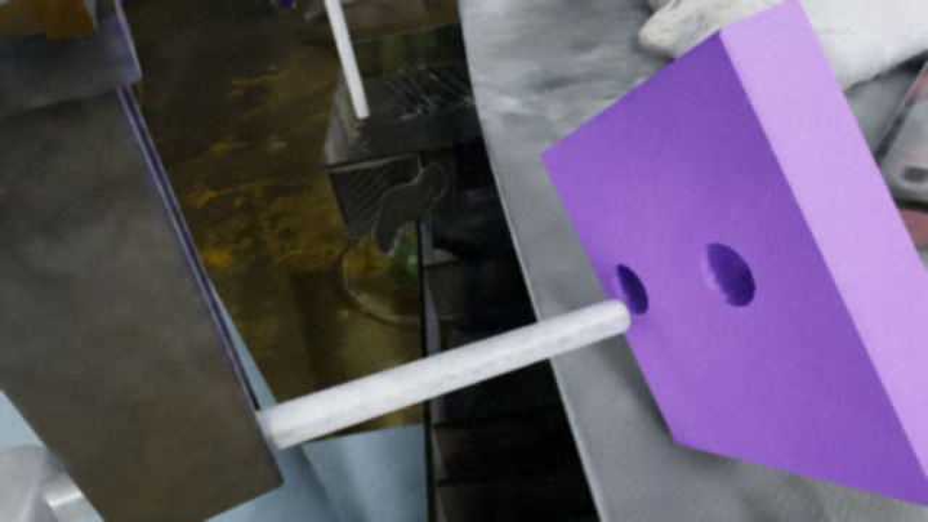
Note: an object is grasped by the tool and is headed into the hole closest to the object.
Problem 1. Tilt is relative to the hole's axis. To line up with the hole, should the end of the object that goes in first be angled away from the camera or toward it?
toward

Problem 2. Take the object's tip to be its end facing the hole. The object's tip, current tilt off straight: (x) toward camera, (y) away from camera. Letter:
y

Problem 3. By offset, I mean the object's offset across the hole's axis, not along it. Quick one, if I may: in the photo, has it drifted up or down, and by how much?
Down, 4.8 mm

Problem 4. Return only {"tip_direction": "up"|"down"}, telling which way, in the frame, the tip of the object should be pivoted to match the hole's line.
{"tip_direction": "up"}

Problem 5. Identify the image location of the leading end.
(621, 314)

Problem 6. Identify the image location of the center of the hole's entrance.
(629, 289)

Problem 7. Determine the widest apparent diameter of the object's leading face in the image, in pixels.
34

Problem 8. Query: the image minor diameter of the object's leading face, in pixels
20

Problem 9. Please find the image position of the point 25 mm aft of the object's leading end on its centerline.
(541, 339)

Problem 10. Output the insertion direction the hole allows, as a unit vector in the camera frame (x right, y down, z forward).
[0.86, -0.41, 0.31]

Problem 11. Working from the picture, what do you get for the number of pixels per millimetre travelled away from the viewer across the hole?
1.9

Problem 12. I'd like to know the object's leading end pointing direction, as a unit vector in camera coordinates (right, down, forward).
[0.90, -0.22, 0.38]

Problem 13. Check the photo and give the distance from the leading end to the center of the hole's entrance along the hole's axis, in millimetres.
6.0

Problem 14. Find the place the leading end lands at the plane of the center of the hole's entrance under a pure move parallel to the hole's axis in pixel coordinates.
(638, 304)

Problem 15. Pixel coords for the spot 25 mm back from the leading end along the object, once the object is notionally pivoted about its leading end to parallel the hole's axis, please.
(544, 357)

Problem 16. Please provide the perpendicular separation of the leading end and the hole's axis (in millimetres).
4.8
